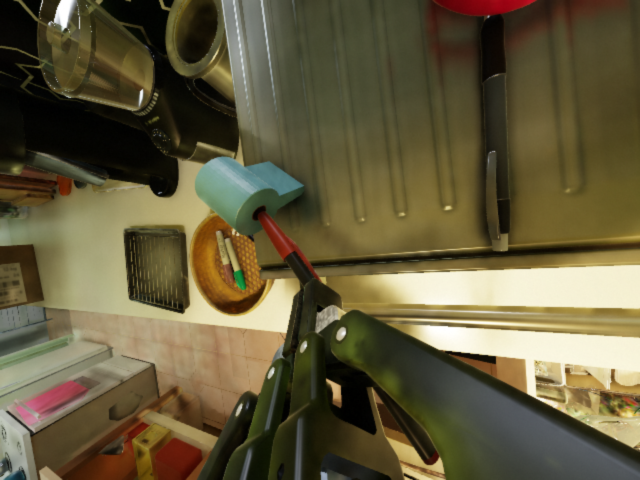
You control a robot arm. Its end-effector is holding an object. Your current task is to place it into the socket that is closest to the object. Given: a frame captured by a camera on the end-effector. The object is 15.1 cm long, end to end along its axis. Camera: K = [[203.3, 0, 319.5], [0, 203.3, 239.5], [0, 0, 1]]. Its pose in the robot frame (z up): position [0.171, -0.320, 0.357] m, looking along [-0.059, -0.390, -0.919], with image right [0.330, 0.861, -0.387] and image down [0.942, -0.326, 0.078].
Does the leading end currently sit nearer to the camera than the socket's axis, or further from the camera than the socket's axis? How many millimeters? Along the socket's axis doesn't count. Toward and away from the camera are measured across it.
1.7 mm nearer

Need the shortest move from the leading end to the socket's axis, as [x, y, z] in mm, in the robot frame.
[0.5, -0.7, -1.5]

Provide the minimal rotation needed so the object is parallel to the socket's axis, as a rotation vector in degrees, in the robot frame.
[-4, 6, 11]

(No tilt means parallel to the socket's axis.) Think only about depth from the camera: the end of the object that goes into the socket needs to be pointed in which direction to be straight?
Toward the camera

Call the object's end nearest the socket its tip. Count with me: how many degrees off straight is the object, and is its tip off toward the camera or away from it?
3 degrees, away from the camera.

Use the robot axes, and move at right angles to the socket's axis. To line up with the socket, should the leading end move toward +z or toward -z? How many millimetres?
1.5 mm -z

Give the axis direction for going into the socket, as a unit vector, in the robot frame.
[-0.82, -0.57, 0.00]

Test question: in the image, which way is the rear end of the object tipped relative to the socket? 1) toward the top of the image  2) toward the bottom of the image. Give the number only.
2
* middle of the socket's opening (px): (259, 213)
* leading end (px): (261, 214)
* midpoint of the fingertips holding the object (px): (318, 294)
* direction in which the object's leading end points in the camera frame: [-0.59, -0.74, 0.33]
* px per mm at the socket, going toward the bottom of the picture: 1.5
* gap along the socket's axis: 3.1 mm
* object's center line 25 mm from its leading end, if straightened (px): (288, 236)
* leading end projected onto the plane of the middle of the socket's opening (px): (258, 212)
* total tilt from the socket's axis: 14 degrees
